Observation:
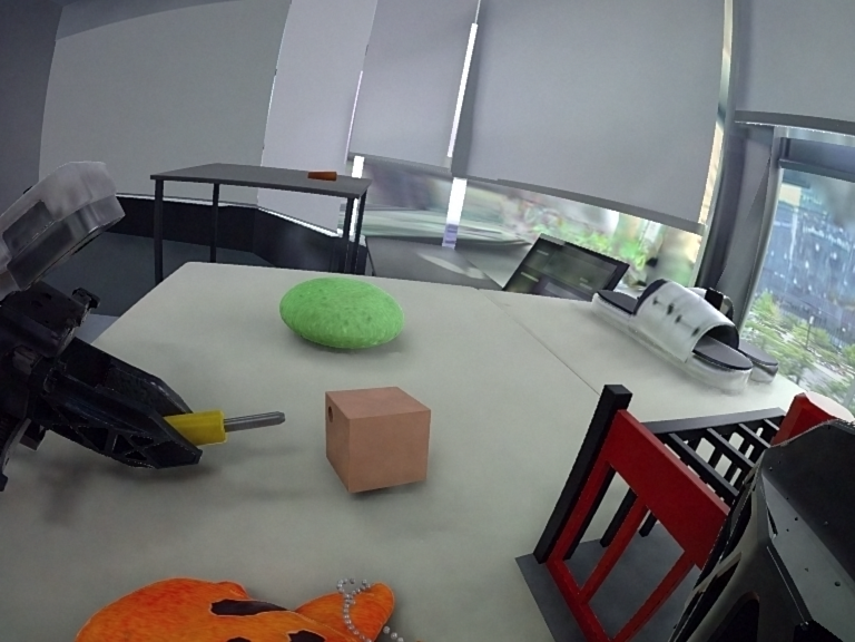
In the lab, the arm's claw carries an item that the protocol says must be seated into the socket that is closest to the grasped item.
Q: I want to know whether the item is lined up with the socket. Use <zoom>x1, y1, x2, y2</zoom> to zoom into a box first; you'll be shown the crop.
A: <zoom>200, 330, 360, 490</zoom>
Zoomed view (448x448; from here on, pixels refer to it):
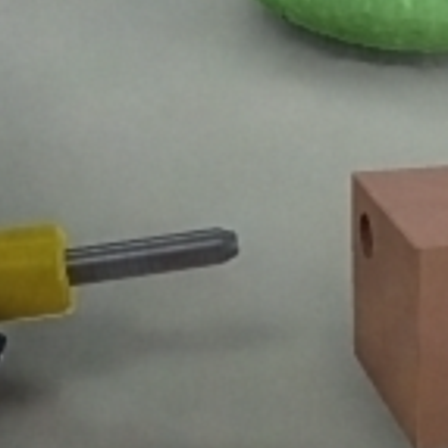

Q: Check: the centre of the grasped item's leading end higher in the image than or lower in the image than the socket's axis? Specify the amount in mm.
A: higher, 0.5 mm

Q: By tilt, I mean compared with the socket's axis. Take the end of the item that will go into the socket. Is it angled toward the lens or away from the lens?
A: Toward the lens
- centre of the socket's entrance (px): (366, 236)
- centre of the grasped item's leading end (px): (238, 243)
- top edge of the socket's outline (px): (363, 212)
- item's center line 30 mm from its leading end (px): (55, 269)
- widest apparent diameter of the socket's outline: 48 px
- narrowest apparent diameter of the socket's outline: 12 px
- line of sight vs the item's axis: 89°
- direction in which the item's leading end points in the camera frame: [0.92, -0.12, 0.37]
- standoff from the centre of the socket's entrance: 21.2 mm
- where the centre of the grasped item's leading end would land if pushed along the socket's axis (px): (365, 233)
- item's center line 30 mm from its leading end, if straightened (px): (51, 254)
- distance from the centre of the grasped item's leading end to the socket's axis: 0.6 mm
